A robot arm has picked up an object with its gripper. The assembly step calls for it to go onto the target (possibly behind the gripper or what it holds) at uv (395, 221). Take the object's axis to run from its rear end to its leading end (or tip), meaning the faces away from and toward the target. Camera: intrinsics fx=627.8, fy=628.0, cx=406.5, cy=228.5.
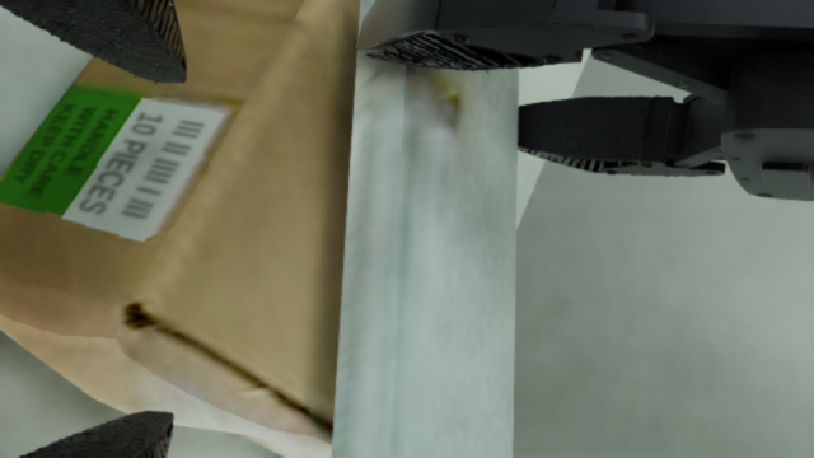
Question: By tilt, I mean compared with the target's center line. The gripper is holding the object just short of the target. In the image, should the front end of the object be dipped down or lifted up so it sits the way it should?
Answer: up
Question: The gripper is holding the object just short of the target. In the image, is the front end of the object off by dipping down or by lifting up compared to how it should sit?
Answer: down
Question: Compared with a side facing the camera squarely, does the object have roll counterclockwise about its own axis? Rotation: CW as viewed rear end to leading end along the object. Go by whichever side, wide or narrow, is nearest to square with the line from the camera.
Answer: No
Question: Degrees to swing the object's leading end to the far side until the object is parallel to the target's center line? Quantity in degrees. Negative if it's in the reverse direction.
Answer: 1
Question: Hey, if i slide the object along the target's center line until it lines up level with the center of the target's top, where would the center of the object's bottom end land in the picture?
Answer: [370, 233]
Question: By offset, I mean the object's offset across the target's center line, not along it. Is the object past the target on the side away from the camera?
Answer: No
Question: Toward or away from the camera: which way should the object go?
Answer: Away from the camera
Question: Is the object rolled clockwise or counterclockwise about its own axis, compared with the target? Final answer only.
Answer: Counterclockwise
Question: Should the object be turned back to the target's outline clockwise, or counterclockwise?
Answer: clockwise
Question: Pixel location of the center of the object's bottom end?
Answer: [417, 232]
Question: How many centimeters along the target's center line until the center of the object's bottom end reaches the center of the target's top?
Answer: 2.3 cm
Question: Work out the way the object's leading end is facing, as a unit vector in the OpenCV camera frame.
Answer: [-0.84, 0.06, 0.55]
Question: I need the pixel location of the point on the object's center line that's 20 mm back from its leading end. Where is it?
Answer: [464, 229]
